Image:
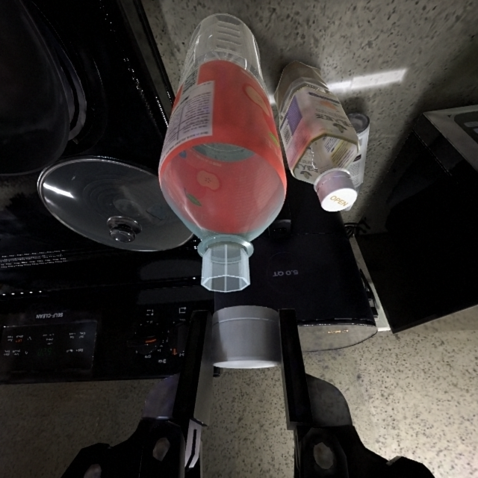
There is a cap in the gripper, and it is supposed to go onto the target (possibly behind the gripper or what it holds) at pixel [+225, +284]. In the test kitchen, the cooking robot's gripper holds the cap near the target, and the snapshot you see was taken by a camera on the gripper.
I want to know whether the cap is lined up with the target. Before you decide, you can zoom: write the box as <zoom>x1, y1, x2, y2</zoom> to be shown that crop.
<zoom>170, 220, 350, 400</zoom>
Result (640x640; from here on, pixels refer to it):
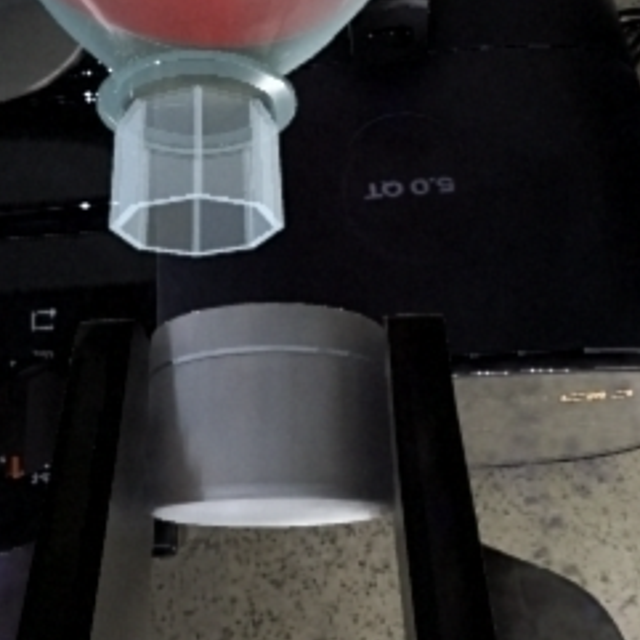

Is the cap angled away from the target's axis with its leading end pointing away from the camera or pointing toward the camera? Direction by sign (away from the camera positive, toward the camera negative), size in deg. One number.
4

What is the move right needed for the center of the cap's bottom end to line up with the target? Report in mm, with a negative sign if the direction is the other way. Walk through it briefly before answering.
Leading end at [268, 339], target at [197, 227]
Gap along the axis ≈ 17.3 mm
Pushed straight on, it lands at [262, 216]
Its miss has a component of 65.9 px right
Scale that way ≈ 6.78 px/mm
Offset = 65.9 / 6.78 = 9.7 mm
Final answer: -9.7

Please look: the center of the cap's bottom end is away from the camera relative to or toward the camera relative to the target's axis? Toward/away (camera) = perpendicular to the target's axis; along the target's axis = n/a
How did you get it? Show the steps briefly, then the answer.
Leading end at [268, 339], target at [197, 227]
Gap along the axis ≈ 17.3 mm
Pushed straight on, it lands at [262, 216]
Its miss has a component of 9.6 px toward the camera
Scale that way ≈ 2.45 px/mm
Offset = 9.6 / 2.45 = 3.9 mm
Final answer: Toward

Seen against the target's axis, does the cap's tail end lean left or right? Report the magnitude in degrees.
Left, 1°

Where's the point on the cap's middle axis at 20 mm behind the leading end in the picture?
[273, 512]

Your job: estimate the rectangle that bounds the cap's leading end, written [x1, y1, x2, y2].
[151, 300, 386, 370]

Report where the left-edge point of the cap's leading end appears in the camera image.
[151, 341]

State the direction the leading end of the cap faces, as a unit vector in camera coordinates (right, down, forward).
[-0.01, -0.81, 0.59]
